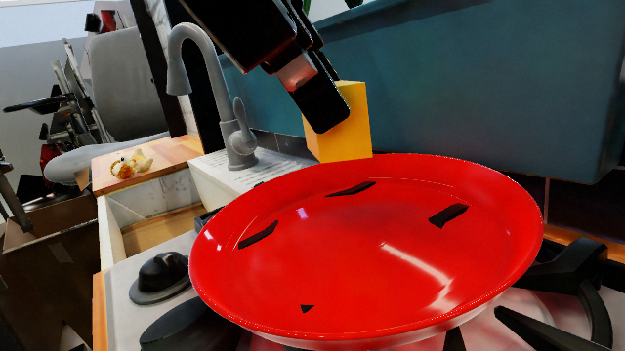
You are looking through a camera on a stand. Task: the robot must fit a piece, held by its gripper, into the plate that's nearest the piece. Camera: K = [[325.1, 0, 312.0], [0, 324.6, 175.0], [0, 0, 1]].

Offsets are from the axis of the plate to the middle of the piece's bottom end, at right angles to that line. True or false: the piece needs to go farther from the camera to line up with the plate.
False

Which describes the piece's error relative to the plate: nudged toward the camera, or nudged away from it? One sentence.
It's nudged away from the camera.

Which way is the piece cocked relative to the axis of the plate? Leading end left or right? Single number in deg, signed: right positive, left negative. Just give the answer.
-2

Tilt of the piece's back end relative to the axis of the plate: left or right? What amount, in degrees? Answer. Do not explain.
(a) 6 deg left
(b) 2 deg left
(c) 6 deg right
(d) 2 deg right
d

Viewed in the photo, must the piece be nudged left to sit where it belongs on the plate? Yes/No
No

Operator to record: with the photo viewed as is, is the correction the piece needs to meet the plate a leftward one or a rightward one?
Rightward

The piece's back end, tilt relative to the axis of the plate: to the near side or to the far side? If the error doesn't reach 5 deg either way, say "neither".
neither
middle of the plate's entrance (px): x=349, y=206
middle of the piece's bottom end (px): x=336, y=152
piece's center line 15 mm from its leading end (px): x=333, y=128
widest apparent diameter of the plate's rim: 347 px
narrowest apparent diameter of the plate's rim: 173 px
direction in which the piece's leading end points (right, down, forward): [0.16, 0.93, 0.33]
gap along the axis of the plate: 27.9 mm
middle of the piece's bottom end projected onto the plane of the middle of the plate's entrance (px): x=344, y=194
